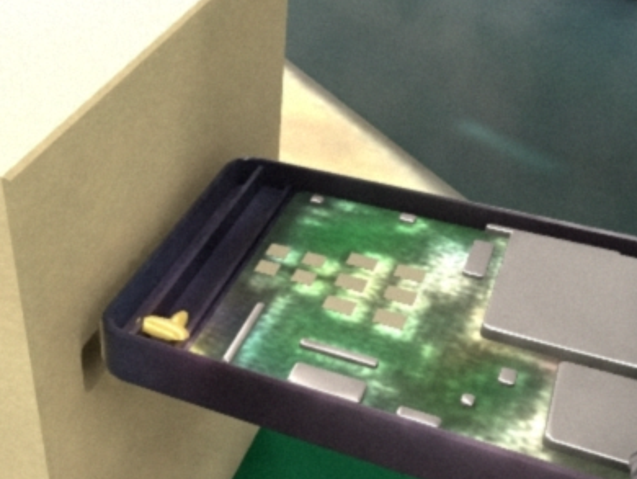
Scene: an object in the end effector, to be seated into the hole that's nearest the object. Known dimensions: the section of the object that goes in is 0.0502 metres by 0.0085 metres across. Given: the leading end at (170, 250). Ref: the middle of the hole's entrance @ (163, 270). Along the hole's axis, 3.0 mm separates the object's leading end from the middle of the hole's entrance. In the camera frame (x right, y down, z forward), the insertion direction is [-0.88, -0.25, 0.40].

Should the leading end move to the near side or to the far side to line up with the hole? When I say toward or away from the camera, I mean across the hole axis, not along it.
far side

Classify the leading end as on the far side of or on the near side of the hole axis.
near side

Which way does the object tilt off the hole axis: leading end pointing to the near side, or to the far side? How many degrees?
1° to the near side

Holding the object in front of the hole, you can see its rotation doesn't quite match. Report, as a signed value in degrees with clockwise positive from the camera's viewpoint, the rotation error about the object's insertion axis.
+2 degrees

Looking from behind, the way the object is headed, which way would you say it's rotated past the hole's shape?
Clockwise.

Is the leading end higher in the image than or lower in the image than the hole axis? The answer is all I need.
higher

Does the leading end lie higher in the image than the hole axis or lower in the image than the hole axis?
higher
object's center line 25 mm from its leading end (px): (335, 293)
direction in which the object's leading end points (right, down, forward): [-0.89, -0.24, 0.39]
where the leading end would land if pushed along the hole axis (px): (152, 245)
